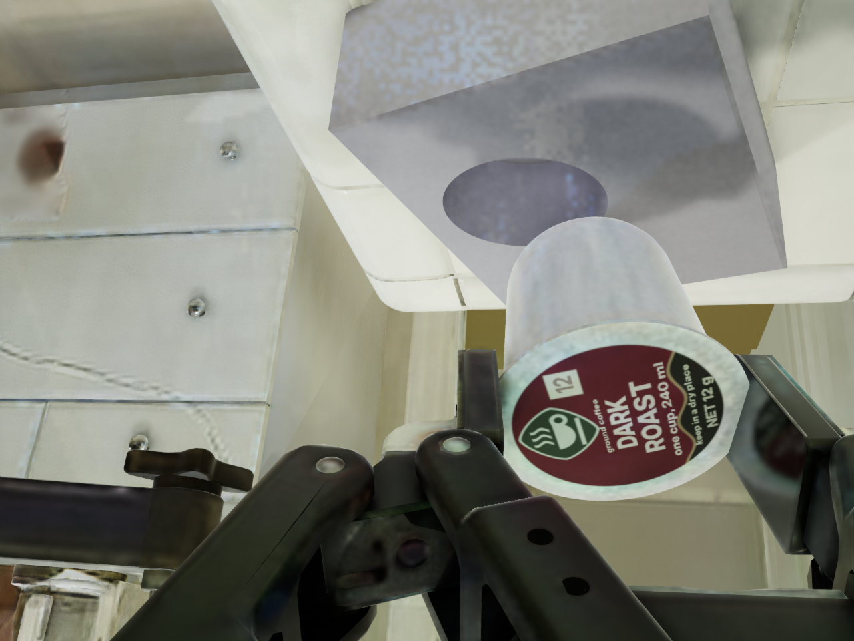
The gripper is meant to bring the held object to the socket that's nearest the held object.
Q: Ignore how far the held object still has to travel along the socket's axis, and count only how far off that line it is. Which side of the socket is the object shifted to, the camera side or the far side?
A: The camera side, 9.5 mm.

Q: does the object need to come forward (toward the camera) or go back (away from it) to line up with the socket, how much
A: back, 9.5 mm

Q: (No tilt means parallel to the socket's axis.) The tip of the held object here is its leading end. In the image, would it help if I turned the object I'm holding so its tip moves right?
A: Yes

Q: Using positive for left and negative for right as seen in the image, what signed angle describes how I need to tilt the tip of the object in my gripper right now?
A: -6°

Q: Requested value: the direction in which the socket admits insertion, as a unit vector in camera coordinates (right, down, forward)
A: [0.07, -0.91, 0.41]

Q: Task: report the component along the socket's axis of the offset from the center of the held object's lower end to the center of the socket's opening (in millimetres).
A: 25.6 mm

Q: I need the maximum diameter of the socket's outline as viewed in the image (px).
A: 165 px

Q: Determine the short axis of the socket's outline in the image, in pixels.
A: 88 px

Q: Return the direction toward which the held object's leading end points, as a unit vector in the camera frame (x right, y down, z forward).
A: [0.02, -0.65, 0.76]

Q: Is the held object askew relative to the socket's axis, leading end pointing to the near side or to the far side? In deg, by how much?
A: Far side, 25°

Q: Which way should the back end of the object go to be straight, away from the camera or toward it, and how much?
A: Away from the camera, 25 degrees.

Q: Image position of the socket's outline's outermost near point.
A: [522, 157]

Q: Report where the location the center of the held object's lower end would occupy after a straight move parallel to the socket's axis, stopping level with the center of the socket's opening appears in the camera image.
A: [586, 184]

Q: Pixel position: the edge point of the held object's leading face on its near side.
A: [585, 213]

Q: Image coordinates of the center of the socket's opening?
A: [524, 205]

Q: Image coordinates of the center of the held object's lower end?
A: [586, 276]
